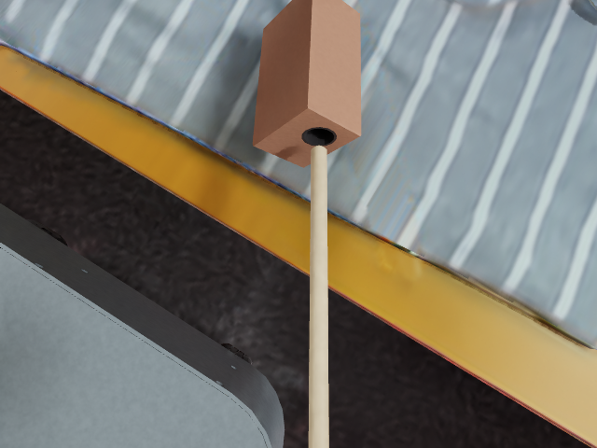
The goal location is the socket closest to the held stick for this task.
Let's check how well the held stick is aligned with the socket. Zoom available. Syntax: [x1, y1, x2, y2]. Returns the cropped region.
[250, 80, 390, 220]
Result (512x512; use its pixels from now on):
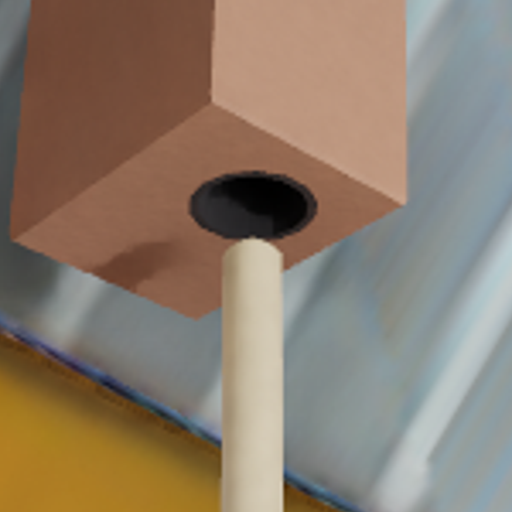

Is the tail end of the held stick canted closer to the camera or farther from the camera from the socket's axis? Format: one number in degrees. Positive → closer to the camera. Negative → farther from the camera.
1
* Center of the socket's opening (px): (252, 207)
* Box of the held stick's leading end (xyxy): [223, 230, 280, 262]
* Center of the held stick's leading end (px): (252, 246)

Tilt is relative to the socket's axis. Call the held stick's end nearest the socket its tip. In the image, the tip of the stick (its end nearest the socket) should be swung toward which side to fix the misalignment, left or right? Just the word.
right

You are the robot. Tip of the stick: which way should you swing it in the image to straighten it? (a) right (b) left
a
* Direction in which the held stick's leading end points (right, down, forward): [0.02, -0.93, 0.38]
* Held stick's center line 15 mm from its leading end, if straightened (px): (246, 420)
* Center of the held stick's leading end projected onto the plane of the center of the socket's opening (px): (253, 197)
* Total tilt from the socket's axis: 2°
